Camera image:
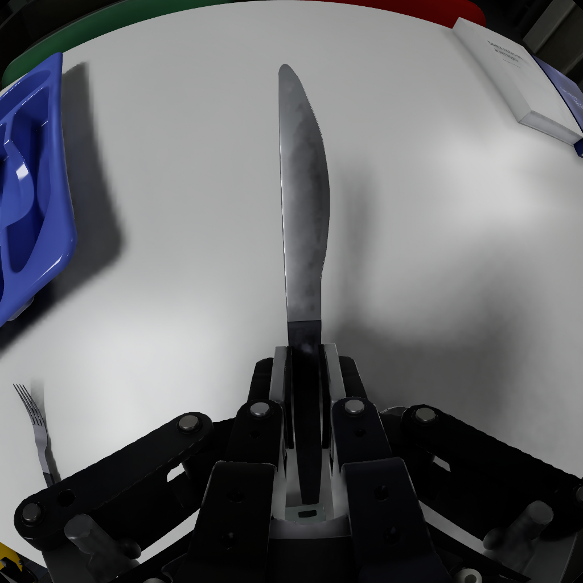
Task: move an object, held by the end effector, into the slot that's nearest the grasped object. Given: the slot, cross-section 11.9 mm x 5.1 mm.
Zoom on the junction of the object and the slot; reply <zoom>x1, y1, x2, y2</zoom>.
<zoom>270, 450, 370, 550</zoom>
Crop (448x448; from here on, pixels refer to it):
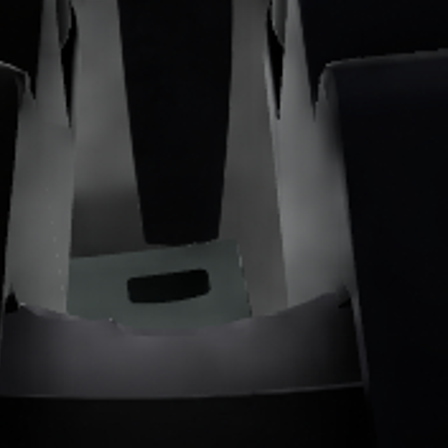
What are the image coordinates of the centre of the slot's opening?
[168, 287]
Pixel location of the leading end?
[181, 239]
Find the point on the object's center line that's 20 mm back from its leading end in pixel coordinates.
[179, 148]
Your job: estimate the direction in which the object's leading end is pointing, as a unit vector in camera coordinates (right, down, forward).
[0.05, 0.98, 0.18]
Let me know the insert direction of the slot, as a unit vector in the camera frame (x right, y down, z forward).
[0.06, 0.94, 0.34]
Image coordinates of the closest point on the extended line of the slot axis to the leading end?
[165, 214]
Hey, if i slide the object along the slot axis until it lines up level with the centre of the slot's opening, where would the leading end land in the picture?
[183, 310]
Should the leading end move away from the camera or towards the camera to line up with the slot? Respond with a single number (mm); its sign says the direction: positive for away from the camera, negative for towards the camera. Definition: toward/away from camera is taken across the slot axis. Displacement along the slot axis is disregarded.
4
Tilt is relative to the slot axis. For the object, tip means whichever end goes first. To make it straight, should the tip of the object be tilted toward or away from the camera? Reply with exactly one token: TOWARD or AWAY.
AWAY
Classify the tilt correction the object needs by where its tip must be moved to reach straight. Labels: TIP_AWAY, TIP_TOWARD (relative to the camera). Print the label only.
TIP_AWAY
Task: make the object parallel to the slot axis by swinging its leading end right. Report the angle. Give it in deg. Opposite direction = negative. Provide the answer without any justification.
0
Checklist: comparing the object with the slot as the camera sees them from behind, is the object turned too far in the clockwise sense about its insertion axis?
Yes
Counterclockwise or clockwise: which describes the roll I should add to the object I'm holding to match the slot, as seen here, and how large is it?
Counterclockwise, 5°.
